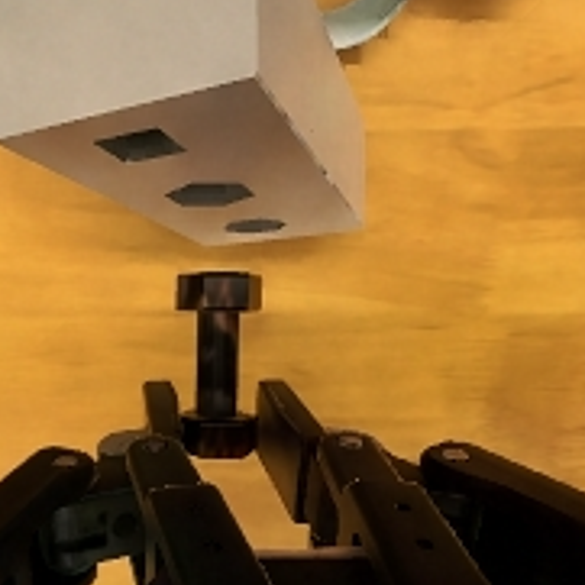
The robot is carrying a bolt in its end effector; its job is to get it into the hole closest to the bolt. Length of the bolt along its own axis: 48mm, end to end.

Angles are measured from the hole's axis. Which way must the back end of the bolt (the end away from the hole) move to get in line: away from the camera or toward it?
Toward it

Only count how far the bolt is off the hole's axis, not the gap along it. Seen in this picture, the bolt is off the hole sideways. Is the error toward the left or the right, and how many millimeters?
Toward the right, 2.5 mm

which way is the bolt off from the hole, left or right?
right

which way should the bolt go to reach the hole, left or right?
left
